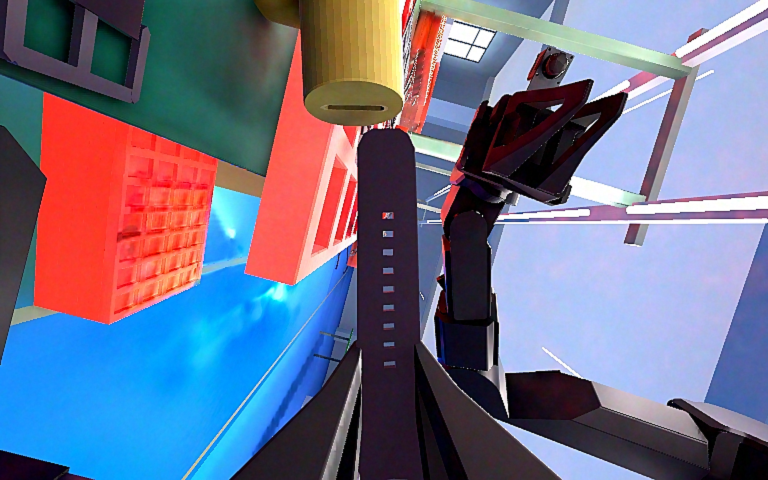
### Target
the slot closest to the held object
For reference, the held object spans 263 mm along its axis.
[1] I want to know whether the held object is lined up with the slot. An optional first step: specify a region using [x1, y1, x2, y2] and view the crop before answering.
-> [220, 30, 530, 340]
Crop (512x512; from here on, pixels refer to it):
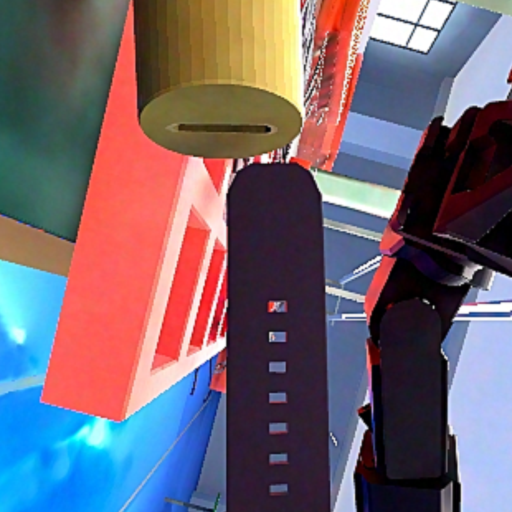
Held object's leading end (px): (273, 164)
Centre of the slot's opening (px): (222, 128)
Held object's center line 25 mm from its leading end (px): (277, 282)
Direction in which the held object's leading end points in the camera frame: [-0.03, -1.00, 0.01]
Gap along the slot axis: 11 mm
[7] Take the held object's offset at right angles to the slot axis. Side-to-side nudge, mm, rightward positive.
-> -11 mm
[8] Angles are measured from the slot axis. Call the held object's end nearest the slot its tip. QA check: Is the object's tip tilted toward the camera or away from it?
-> The tip is tilted 1.6° away from the camera.
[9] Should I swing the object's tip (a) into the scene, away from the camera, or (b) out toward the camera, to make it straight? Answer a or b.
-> b
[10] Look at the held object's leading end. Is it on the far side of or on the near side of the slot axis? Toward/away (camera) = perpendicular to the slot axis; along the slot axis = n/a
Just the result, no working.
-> Near side
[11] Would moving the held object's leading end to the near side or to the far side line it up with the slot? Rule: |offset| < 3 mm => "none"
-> Far side
